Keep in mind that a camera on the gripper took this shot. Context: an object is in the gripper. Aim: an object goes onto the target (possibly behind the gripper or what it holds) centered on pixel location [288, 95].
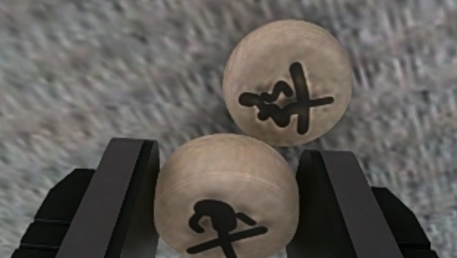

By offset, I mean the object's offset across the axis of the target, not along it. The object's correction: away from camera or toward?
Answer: Toward the camera.
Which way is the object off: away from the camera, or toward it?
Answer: away
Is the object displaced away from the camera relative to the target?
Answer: Yes
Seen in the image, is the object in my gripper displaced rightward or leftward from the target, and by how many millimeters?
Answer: Leftward, 13.5 mm
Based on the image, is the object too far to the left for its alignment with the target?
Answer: Yes
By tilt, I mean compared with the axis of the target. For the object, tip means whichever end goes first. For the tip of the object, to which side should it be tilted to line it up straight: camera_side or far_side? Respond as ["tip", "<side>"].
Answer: ["tip", "far_side"]
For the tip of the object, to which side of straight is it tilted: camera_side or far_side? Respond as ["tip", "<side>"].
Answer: ["tip", "camera_side"]
